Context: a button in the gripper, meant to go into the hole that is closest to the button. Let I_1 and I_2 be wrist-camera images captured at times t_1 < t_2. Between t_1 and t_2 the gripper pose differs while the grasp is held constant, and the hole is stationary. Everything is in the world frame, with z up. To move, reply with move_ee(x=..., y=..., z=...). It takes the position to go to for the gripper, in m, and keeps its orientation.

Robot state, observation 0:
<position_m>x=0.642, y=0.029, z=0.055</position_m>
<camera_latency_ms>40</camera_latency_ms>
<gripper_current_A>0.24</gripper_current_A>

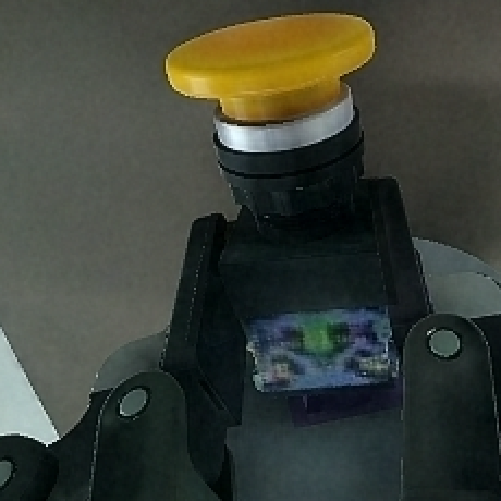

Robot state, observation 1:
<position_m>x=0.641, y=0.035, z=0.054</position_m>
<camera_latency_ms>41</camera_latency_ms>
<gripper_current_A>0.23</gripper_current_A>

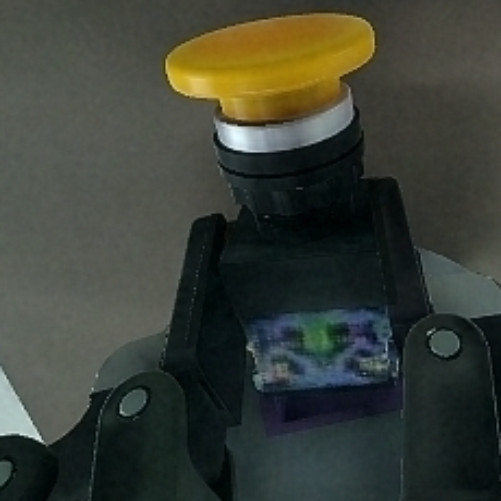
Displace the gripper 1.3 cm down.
move_ee(x=0.641, y=0.035, z=0.041)

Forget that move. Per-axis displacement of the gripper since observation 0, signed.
x=-0.001, y=0.006, z=-0.001

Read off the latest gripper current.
0.23 A

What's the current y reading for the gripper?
0.035
